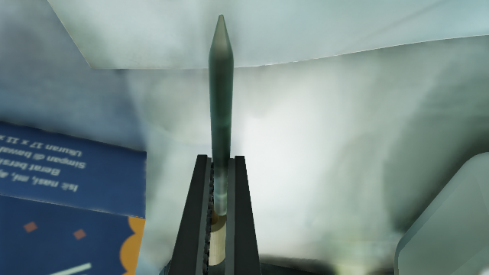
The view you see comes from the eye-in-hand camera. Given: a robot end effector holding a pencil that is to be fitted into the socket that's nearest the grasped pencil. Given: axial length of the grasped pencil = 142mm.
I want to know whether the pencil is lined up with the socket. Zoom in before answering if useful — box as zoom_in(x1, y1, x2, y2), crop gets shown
zoom_in(160, 160, 260, 260)
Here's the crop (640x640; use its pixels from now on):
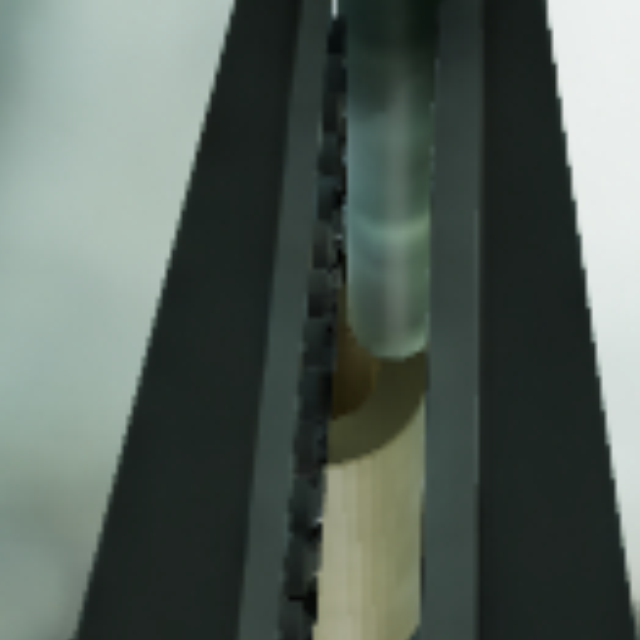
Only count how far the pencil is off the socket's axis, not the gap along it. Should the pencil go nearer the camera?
Yes
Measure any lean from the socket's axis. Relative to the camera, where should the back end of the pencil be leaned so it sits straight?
Away from the camera
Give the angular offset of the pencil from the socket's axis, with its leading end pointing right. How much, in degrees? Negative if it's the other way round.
0
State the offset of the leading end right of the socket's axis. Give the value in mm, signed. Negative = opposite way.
6.7
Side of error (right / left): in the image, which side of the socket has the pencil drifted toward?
Right
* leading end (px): (393, 322)
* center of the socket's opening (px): (323, 370)
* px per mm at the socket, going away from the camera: 9.5
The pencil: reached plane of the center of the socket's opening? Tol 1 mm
yes
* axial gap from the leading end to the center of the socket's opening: 0.9 mm
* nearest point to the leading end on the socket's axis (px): (323, 365)
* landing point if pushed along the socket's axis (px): (393, 327)
